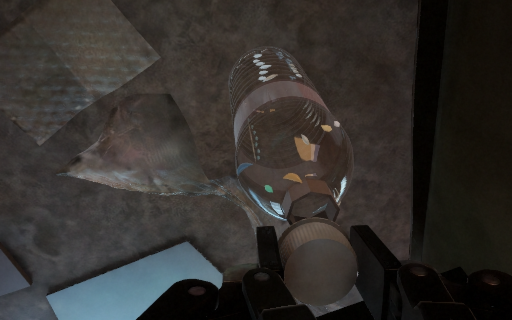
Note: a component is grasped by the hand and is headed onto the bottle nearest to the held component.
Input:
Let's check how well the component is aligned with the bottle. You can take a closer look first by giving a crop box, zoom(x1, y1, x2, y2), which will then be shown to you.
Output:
zoom(210, 140, 390, 320)
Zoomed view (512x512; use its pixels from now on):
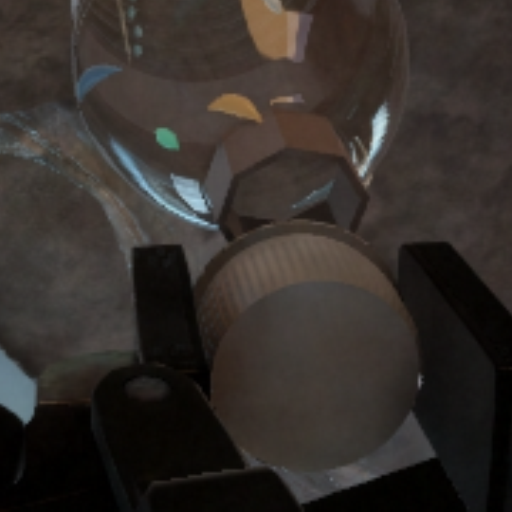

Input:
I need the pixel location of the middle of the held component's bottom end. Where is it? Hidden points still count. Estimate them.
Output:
[293, 322]

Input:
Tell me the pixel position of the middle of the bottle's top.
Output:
[293, 211]

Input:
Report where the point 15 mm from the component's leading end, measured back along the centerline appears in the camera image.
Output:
[314, 375]

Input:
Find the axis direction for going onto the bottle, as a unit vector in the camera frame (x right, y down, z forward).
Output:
[-0.09, -0.47, 0.88]

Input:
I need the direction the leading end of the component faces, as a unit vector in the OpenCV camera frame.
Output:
[-0.05, -0.23, 0.97]

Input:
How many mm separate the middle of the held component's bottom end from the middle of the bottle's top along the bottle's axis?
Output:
24 mm

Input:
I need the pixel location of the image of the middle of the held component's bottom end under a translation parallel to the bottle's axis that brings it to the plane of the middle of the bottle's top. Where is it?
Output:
[260, 218]

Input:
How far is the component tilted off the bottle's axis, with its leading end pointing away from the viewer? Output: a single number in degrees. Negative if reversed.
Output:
15

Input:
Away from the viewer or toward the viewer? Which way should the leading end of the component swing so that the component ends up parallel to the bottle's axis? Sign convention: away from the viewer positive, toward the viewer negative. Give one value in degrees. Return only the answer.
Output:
-15

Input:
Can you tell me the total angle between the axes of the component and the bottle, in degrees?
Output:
15°
